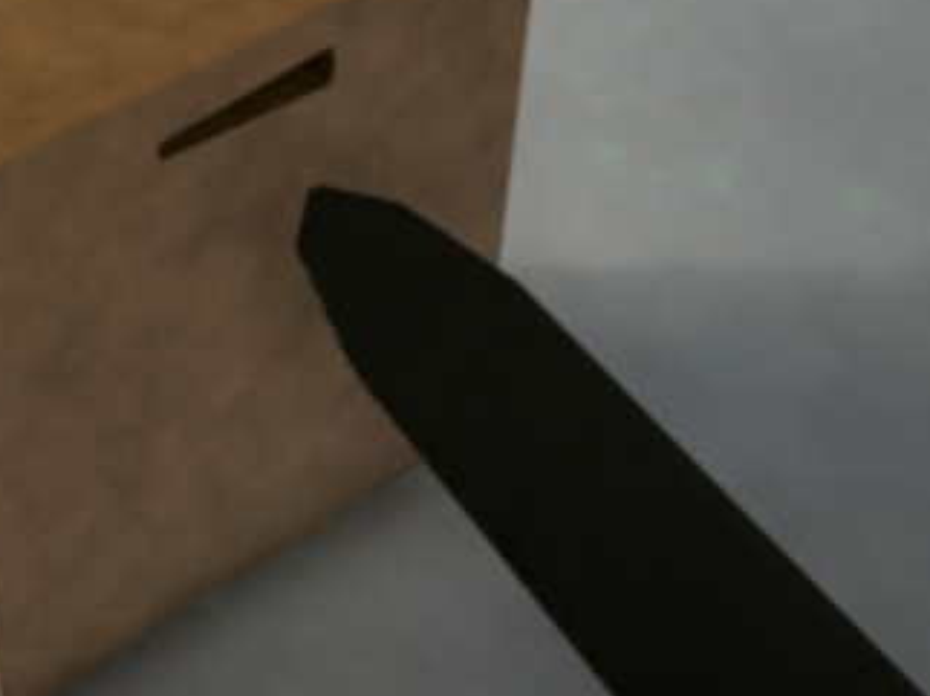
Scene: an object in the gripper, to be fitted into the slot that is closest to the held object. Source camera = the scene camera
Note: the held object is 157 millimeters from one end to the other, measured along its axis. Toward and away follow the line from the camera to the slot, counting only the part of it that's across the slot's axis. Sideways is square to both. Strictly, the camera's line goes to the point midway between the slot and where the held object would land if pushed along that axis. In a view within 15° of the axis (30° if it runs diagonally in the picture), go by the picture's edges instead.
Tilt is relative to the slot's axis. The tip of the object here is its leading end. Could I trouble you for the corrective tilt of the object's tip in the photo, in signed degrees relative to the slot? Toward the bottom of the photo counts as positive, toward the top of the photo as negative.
+11°

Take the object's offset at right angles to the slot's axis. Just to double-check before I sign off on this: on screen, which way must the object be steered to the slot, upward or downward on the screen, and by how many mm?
Upward, 1.9 mm

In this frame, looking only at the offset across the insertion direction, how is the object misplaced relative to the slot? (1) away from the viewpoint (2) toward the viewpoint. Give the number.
2

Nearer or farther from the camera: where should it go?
farther

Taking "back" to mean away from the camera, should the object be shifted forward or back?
back
